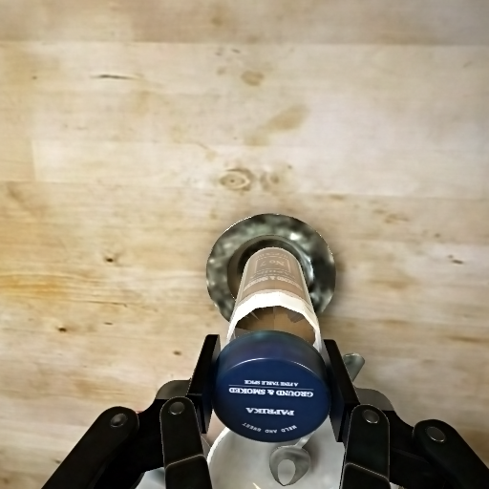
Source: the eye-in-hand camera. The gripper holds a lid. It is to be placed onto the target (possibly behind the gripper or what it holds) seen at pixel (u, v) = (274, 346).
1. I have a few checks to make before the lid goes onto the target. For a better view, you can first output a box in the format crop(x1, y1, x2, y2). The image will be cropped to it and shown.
crop(130, 220, 360, 450)
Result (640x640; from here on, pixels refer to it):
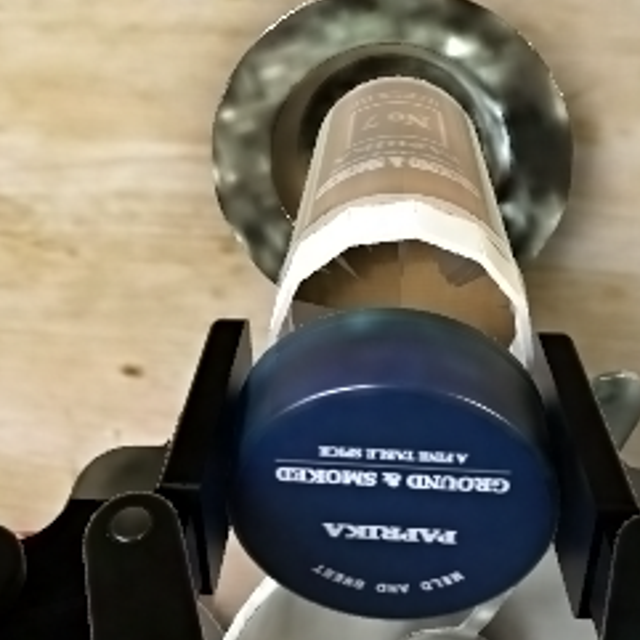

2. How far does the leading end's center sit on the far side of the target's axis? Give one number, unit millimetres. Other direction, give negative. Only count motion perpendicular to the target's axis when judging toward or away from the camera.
10.7

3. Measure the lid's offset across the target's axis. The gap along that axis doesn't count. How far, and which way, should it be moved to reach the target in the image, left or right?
2.3 mm right

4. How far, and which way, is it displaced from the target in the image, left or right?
2.3 mm left

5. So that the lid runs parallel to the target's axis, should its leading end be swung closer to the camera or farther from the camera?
farther

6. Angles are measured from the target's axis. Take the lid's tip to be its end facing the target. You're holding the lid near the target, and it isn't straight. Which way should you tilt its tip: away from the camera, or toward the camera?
away

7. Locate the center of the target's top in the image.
(400, 352)

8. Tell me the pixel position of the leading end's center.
(389, 430)

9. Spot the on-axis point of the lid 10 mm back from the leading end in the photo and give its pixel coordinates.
(389, 480)

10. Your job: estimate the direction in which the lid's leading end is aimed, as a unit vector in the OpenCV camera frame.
[0.07, -0.40, 0.91]

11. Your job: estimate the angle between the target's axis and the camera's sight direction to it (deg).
32

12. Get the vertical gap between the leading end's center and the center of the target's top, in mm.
6.2

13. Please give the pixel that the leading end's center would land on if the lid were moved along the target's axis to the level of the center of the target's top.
(389, 407)

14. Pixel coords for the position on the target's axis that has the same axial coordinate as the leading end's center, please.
(401, 373)
